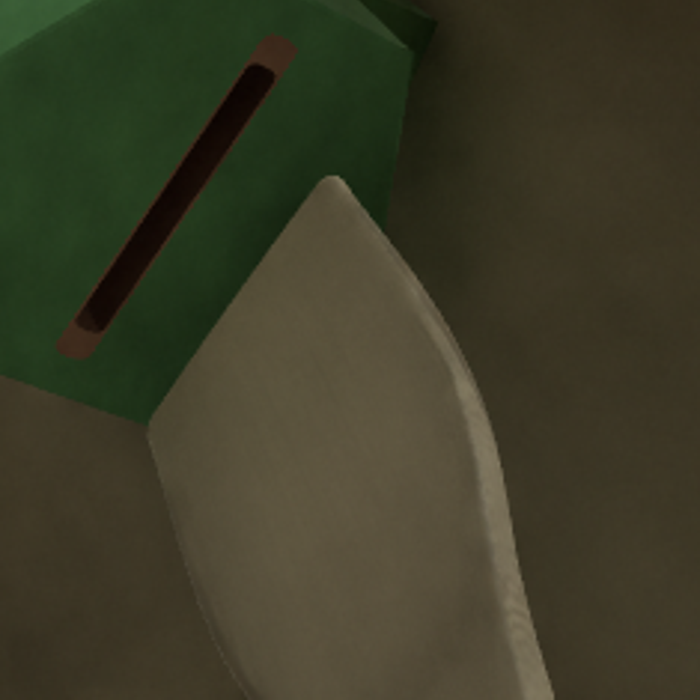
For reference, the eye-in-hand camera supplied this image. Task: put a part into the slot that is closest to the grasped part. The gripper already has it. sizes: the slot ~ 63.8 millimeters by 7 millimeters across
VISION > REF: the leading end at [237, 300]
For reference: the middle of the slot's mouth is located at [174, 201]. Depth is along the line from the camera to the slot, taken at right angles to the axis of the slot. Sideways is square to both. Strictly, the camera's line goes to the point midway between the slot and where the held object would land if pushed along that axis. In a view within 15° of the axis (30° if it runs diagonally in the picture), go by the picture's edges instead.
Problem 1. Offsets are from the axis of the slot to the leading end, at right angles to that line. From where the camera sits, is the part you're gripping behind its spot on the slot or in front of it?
Behind

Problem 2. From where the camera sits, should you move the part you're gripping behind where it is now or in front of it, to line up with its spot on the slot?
In front

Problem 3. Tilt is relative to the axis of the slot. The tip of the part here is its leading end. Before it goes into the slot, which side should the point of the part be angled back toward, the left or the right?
It should be angled back toward the left.

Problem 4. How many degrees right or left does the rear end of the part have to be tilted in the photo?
3.6° right.

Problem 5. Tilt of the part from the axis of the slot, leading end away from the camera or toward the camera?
Away

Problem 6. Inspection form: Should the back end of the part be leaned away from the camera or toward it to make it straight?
The back end should be leaned 7.2° away from the camera.

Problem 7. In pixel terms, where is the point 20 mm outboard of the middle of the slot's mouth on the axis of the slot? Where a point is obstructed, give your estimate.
[210, 257]

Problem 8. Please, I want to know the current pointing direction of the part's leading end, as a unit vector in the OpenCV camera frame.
[-0.22, -0.38, 0.90]

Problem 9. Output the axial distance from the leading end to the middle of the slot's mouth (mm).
30.4 mm

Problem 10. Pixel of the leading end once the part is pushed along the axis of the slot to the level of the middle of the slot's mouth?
[180, 213]
